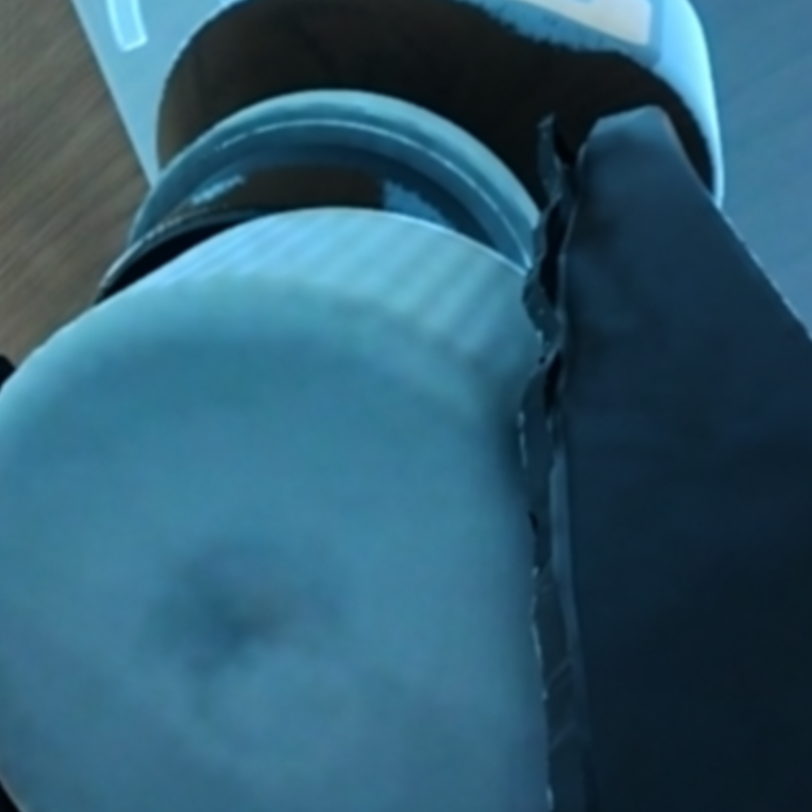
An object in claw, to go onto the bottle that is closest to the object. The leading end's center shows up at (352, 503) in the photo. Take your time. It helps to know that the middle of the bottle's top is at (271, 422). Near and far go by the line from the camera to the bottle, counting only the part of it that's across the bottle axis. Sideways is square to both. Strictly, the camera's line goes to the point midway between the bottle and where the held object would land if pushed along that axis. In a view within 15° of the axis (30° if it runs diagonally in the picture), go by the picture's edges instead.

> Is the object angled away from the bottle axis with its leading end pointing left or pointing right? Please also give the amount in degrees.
right, 5°
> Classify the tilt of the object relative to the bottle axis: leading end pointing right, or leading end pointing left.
right
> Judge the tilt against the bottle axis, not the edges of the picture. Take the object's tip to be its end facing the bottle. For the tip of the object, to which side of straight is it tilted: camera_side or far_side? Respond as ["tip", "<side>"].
["tip", "far_side"]
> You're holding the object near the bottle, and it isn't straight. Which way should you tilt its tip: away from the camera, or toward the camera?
toward
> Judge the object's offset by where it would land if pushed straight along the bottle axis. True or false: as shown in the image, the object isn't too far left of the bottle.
True
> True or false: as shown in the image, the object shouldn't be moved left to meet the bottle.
False
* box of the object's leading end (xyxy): [81, 208, 661, 785]
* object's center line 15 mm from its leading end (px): (255, 642)
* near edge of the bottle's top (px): (364, 239)
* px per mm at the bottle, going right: 17.8
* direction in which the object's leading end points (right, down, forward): [0.29, -0.13, 0.95]
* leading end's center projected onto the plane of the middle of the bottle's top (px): (380, 439)
